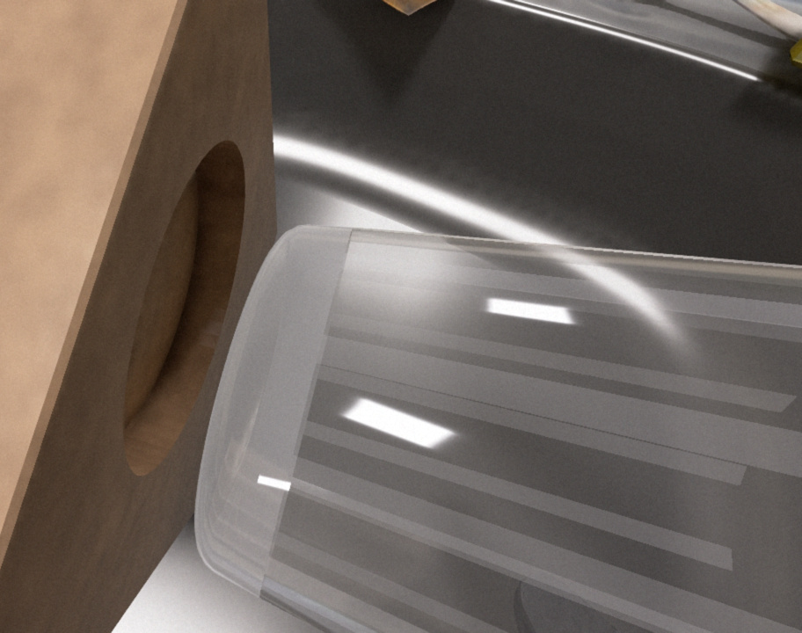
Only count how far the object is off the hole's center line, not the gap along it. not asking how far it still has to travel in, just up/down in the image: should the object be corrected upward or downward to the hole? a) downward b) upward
b
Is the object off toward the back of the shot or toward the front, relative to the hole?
Toward the front
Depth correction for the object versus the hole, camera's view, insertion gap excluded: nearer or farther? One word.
farther
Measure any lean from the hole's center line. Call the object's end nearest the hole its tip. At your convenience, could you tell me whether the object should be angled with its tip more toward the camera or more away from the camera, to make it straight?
Toward
